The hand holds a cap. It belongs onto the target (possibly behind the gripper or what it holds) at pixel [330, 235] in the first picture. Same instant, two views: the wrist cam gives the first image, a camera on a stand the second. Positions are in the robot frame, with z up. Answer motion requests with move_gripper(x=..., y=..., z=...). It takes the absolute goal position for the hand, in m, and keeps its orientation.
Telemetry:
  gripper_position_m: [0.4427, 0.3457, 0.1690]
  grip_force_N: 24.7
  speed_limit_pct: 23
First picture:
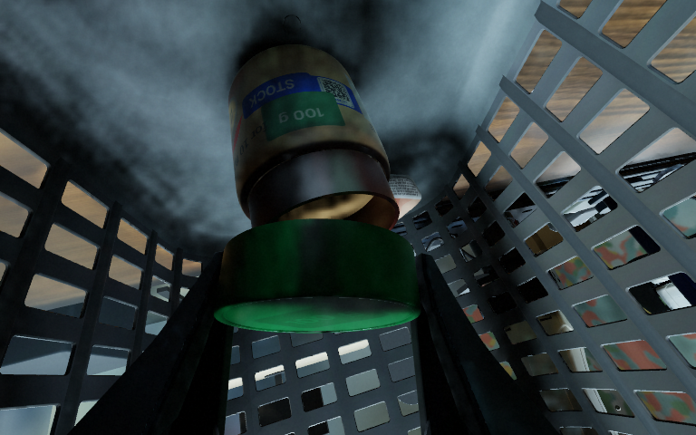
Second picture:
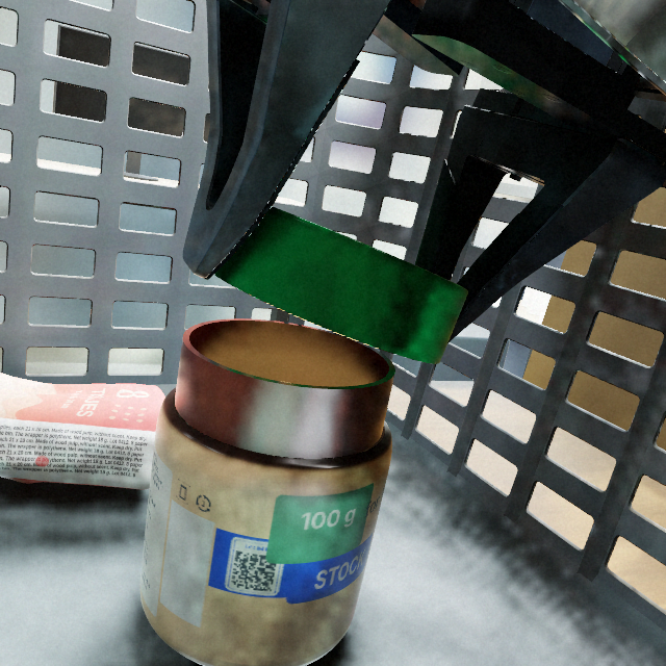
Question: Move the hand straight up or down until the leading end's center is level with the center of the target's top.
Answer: move_gripper(x=0.4427, y=0.3457, z=0.1572)

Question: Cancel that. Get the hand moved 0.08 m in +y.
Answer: move_gripper(x=0.4427, y=0.4257, z=0.1690)
